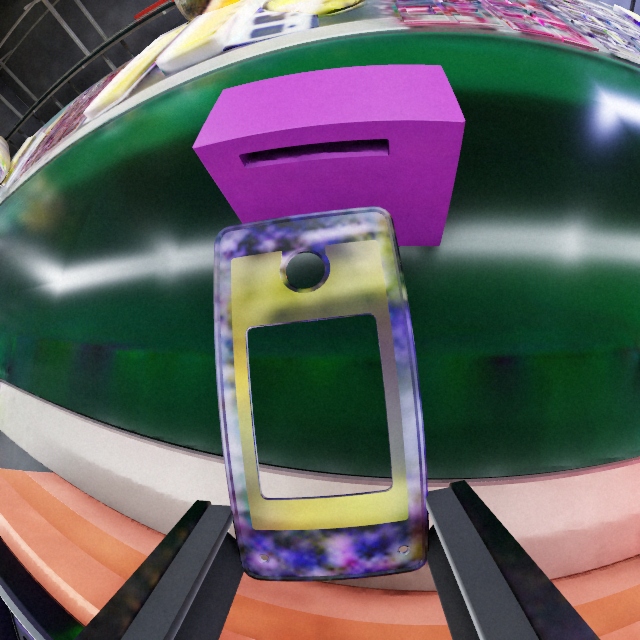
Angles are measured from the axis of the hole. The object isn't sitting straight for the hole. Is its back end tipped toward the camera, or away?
Away

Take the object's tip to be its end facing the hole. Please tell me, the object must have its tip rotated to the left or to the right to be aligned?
To the right.

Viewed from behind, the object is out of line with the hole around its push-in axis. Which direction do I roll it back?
Counterclockwise
